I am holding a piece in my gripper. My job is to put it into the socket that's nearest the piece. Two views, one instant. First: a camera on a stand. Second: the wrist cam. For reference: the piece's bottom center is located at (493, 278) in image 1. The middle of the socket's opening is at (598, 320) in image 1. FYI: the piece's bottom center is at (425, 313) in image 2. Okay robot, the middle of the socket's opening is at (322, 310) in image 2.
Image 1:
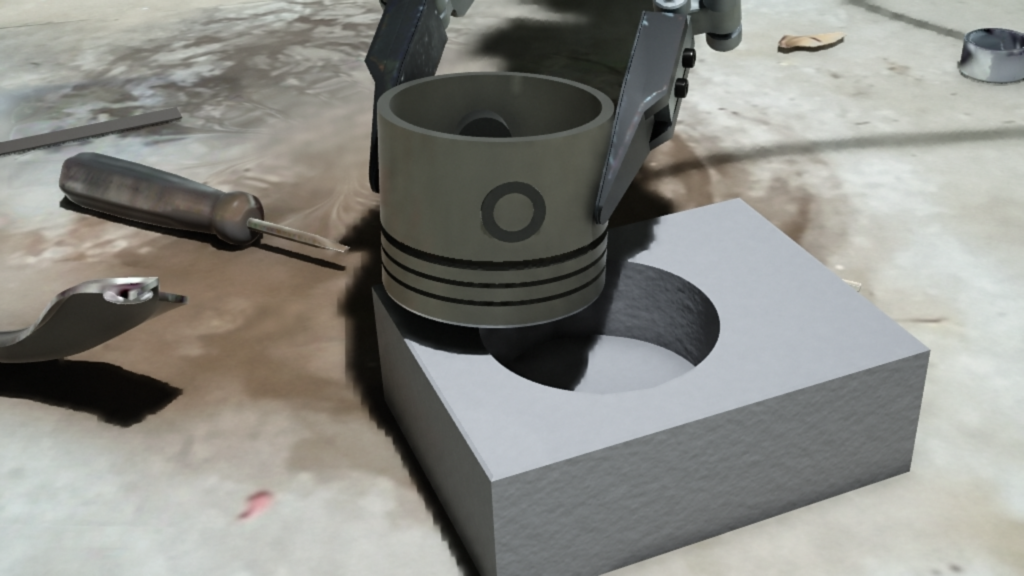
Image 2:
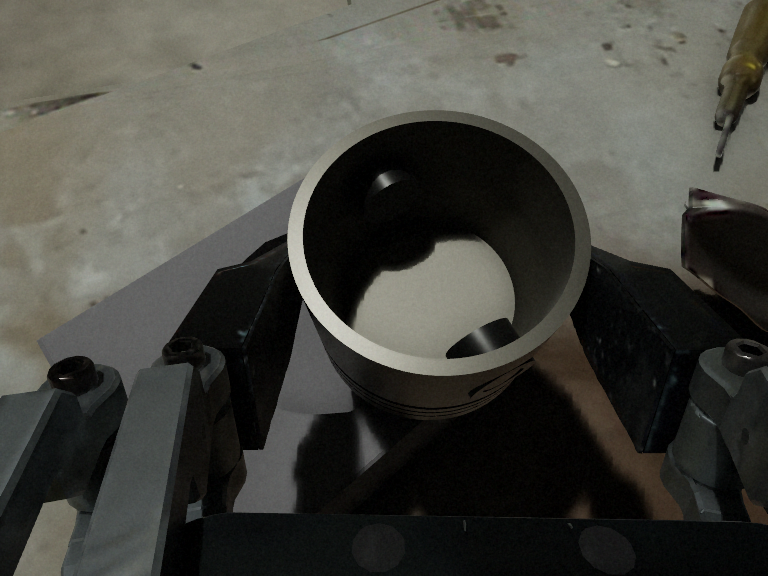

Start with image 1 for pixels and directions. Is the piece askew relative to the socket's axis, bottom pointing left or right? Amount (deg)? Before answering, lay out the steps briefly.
Bottom at (493, 278)
50 mm back along its center line: (495, 103)
If it were straight, that would be at (484, 111)
The difference has a component of 10.4 px right
At about 3.89 px/mm, that's 10.4 / 3.89 = 2.7 mm
Its tail end leans asin(2.7 / 50) = 3° that way, so its bottom points left
Answer: left, 3°
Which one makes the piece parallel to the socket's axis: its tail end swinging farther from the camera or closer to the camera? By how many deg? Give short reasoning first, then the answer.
If it were straight, the piece would be seen about 59° from end-on
It's seen about 65° from end-on
Its tail end leans 65 - 59 = 6° farther from the camera, so its bottom points closer to the camera
Answer: closer, 6°
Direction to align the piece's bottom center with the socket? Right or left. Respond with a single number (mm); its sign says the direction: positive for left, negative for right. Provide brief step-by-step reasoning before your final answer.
Bottom at (493, 278), socket at (598, 320)
Gap along the axis ≈ 5.9 mm
Pushed straight in, it lands at (494, 296)
Its miss has a component of 103.2 px left
Scale that way ≈ 3.66 px/mm
Offset = 103.2 / 3.66 = 28.2 mm
Answer: -28.2
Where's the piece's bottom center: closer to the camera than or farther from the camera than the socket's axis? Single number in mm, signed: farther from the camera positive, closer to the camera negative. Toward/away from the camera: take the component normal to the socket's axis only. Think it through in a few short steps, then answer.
Image 1: bottom at (493, 278), socket at (598, 320)
Image 2: bottom at (425, 313), socket at (322, 310)
Let g be the gap along the axis, d the offset away from image 1's camera, and s the offset to the right in image 1
s ≈ -28.2 mm
In image 1 it looks 11.6 mm out along the axis: 0.83 g + 0.55 d + 0.03 s = 11.6
In image 2 it looks -7.8 mm out along the axis: 0.48 g - 0.87 d - 0.04 s = -7.8
Solving: g = 6.0 mm, d = 13.6 mm
Answer: +13.6
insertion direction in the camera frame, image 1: [0.04, 0.85, 0.53]
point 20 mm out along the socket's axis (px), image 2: (314, 276)
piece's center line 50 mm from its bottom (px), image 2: (437, 227)
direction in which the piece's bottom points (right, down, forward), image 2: [0.02, 0.40, 0.92]
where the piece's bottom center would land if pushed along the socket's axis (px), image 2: (424, 323)
